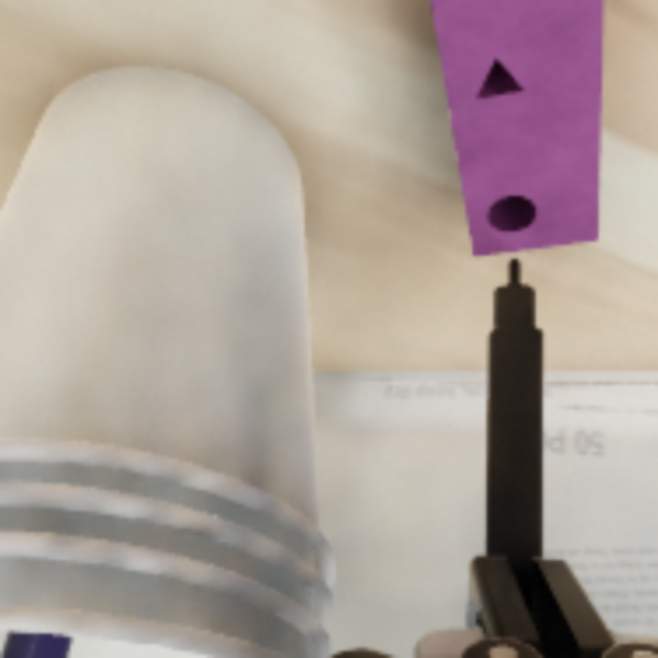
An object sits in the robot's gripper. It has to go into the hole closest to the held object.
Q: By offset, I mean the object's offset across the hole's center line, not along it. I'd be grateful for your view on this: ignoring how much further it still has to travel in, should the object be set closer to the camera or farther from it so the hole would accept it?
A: closer

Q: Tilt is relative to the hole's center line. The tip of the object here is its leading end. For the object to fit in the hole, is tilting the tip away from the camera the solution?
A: Yes

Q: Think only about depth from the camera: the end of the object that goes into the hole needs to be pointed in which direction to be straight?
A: Away from the camera

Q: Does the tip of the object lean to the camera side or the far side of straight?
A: It leans to the camera side, by 17.0°.

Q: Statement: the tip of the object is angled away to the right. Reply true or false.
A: true
